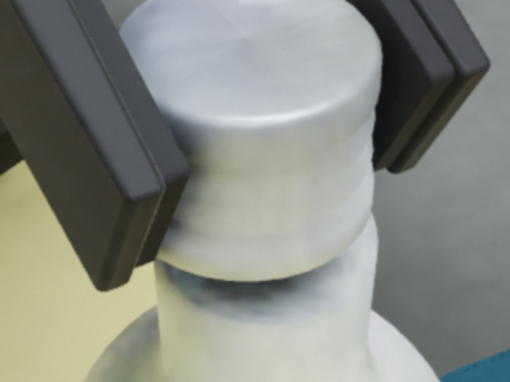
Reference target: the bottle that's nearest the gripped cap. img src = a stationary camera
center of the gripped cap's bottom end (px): x=246, y=200
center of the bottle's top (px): x=264, y=234
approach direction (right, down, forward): [0.04, 0.74, 0.68]
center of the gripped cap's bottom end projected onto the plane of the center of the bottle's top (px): x=246, y=236

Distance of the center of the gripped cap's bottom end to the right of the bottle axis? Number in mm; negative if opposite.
-2.1

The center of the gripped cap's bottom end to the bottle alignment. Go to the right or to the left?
right

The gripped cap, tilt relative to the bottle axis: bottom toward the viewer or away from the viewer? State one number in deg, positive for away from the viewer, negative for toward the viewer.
-8.3

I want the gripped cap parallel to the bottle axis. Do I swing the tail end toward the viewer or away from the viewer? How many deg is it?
8.3° toward
